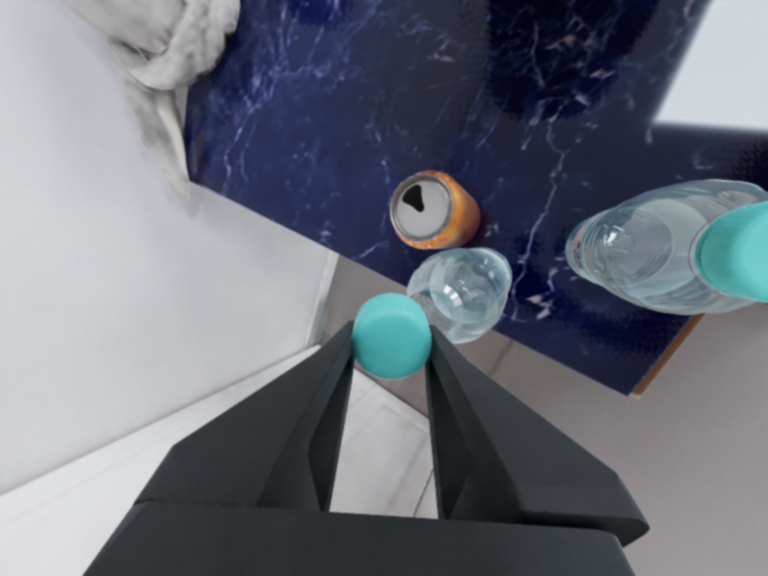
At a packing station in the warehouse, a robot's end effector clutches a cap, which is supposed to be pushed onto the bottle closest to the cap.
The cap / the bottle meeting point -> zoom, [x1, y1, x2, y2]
[330, 210, 510, 390]
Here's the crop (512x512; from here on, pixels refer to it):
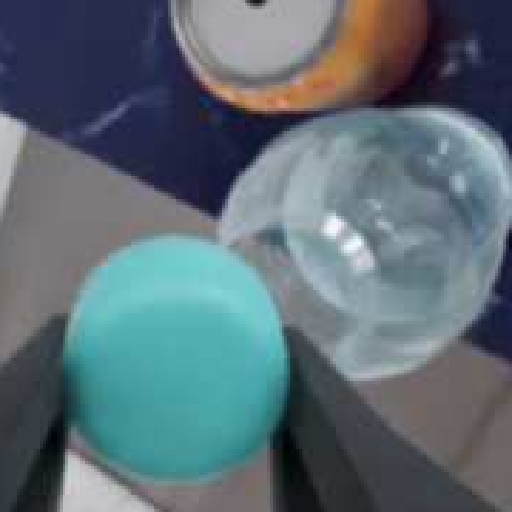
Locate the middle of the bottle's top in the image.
(292, 289)
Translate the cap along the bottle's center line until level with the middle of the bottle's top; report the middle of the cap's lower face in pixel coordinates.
(252, 286)
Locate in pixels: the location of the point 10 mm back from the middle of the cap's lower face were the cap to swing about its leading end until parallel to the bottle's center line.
(142, 354)
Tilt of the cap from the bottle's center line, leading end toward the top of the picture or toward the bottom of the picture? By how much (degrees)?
7.3° up
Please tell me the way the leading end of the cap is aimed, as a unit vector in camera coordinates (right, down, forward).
[0.02, -0.28, 0.96]
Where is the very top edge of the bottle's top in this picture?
(295, 203)
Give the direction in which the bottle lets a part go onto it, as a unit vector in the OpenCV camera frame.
[0.45, -0.14, 0.88]
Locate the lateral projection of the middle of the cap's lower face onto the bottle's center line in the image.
(222, 341)
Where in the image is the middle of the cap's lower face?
(173, 335)
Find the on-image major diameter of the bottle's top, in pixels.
175
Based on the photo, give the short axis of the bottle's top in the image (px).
160
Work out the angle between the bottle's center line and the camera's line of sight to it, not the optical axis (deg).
21.3
